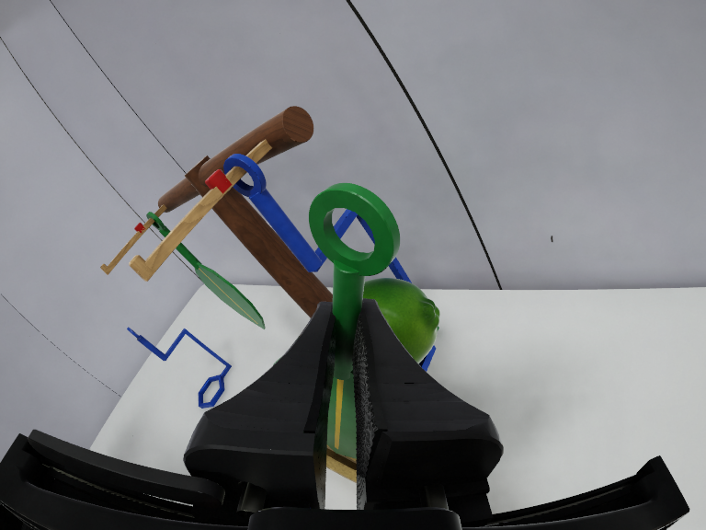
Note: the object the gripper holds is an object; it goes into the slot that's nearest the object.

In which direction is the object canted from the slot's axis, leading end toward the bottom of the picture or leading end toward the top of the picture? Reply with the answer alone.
Down
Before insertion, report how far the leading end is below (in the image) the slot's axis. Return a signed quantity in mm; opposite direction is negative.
-3
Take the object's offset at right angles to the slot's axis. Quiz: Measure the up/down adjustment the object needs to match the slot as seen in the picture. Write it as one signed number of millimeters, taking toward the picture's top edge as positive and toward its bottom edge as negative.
-3 mm
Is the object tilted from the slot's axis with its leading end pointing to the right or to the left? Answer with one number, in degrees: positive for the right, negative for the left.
-1
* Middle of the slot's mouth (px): (337, 456)
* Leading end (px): (337, 451)
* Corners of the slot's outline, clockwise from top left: (318, 441), (360, 463), (355, 470), (314, 448)
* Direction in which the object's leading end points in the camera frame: [-0.06, 0.74, 0.67]
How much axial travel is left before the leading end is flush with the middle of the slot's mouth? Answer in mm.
Can't tell exactly when looking along the axis: roughly 0 to 26 mm. A side view would settle it.
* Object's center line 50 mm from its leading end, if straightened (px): (337, 443)
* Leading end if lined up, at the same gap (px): (337, 455)
